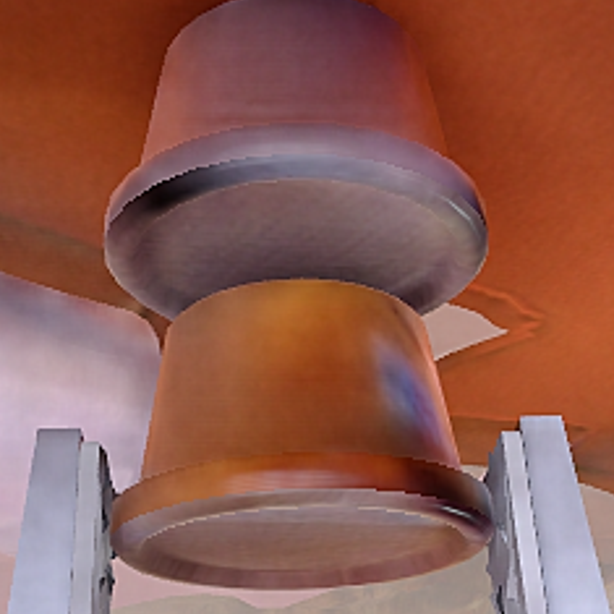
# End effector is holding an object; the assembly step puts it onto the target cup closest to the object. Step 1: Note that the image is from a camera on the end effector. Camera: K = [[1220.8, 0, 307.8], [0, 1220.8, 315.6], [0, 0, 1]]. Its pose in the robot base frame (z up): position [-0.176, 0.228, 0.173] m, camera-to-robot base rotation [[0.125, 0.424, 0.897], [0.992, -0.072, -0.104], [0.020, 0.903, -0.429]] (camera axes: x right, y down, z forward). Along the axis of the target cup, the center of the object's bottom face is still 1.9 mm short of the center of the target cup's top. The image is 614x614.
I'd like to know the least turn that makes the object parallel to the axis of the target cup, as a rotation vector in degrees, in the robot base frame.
[1, -1, 0]

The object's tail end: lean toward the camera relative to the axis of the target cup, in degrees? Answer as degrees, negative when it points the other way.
-1

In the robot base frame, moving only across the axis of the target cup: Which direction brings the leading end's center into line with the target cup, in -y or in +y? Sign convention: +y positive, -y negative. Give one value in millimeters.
1.9

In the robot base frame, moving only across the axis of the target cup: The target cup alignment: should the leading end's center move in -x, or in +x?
-x

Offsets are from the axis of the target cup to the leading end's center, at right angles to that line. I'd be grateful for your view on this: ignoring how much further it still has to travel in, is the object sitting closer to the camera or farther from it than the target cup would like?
farther

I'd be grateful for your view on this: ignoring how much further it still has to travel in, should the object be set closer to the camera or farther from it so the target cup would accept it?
closer

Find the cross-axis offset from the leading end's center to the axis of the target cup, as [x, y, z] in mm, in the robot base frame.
[-12.5, 1.9, 0.0]

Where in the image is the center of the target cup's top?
(296, 266)

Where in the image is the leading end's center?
(295, 332)

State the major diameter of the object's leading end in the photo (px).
261 px

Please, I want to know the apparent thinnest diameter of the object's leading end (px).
105 px

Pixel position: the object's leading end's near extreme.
(294, 274)

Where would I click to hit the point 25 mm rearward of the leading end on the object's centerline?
(302, 545)

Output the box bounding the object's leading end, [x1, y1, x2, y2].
[165, 274, 425, 380]

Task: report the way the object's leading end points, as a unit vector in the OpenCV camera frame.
[-0.03, -0.91, 0.42]

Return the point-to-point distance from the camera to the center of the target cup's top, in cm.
13.1 cm

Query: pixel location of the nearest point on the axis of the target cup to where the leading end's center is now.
(297, 283)

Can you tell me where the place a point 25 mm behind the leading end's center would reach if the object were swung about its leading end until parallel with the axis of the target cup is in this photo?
(299, 544)

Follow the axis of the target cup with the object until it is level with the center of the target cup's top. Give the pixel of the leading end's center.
(295, 317)
